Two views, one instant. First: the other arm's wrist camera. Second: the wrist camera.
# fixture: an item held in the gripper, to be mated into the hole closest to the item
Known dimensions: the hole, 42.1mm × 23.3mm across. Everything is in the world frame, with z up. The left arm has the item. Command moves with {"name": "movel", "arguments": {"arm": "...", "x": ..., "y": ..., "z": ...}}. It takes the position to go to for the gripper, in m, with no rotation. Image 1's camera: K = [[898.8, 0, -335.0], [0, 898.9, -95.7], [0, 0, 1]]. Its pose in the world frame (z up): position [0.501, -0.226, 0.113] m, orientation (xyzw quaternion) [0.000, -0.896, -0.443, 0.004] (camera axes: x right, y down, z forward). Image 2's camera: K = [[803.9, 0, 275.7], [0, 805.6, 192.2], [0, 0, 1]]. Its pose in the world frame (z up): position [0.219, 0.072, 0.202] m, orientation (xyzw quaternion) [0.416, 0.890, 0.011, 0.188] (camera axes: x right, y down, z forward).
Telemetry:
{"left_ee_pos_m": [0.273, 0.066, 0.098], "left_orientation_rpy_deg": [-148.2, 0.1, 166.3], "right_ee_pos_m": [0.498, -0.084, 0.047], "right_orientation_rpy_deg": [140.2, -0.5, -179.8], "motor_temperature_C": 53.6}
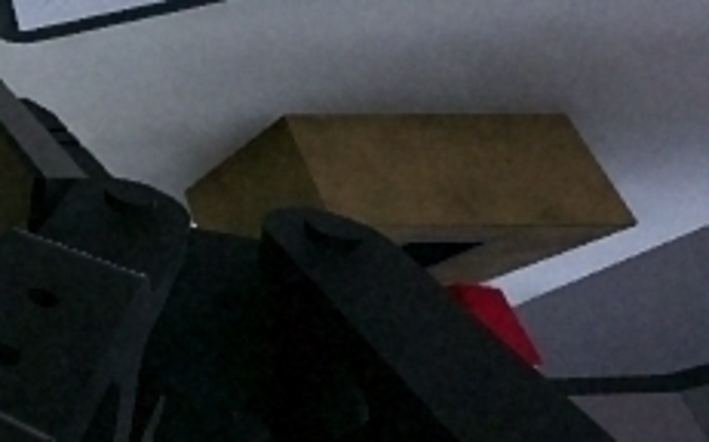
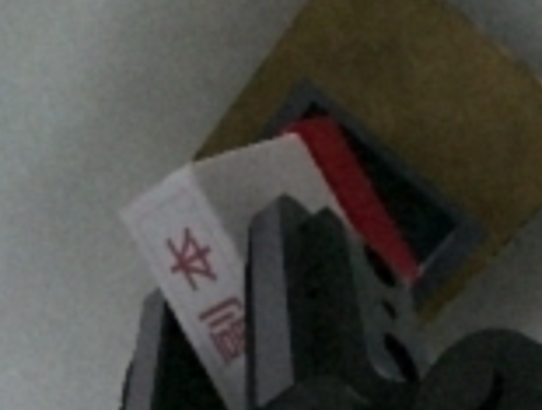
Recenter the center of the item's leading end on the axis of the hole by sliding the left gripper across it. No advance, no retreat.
{"name": "movel", "arguments": {"arm": "left", "x": 0.273, "y": 0.066, "z": 0.098}}
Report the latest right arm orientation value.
[140.2, -0.5, -179.8]
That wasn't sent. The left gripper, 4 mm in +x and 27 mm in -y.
{"name": "movel", "arguments": {"arm": "left", "x": 0.277, "y": 0.039, "z": 0.098}}
